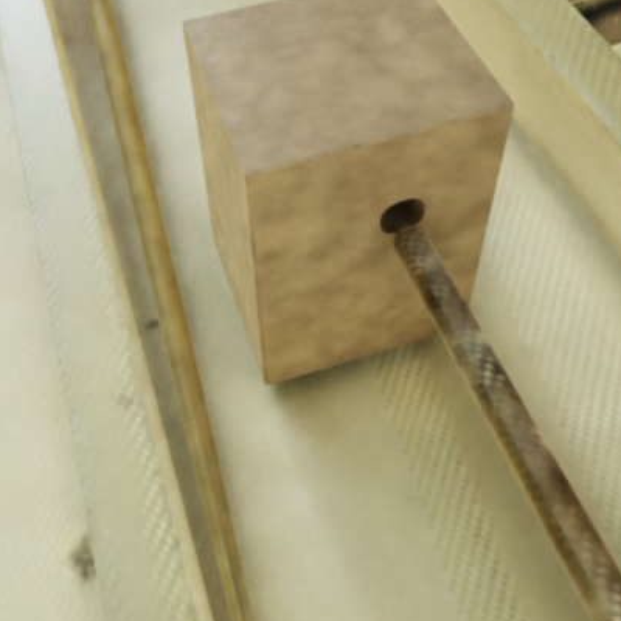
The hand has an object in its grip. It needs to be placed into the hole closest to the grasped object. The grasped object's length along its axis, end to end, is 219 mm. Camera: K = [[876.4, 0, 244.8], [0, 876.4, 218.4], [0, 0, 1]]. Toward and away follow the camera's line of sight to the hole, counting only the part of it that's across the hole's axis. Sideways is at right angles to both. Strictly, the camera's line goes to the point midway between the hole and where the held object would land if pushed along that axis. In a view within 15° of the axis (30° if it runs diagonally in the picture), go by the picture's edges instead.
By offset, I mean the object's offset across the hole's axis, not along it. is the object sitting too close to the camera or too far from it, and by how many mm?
too far from the camera, 2.7 mm
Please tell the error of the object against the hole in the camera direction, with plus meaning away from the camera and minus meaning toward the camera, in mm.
+2.7 mm
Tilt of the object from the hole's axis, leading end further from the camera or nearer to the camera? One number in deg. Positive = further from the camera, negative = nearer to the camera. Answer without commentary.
1
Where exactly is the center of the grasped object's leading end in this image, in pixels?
(407, 234)
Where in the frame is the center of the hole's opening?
(402, 216)
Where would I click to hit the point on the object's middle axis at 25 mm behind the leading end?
(480, 368)
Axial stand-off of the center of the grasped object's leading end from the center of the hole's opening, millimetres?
1.5 mm
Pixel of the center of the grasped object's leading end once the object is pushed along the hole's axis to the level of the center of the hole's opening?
(403, 227)
